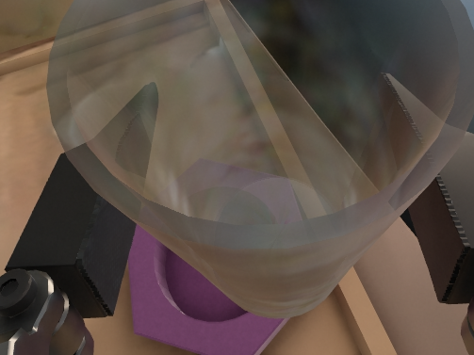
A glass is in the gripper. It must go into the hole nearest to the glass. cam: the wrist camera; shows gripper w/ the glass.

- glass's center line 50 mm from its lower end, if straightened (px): (275, 202)
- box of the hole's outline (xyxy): [153, 186, 283, 321]
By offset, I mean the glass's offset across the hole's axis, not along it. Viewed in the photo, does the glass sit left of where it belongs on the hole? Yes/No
No
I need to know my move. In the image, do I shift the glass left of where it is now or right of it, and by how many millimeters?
Left of it, 29.8 mm
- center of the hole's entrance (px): (218, 248)
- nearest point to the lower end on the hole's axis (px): (210, 231)
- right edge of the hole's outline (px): (283, 248)
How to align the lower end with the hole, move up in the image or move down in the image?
up
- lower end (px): (277, 241)
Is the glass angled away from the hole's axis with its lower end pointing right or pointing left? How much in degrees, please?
right, 1°
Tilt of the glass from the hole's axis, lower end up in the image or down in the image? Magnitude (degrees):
up, 1°
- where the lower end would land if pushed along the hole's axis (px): (277, 257)
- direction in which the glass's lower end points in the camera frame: [0.04, 0.56, 0.83]
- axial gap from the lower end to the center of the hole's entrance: 29.9 mm
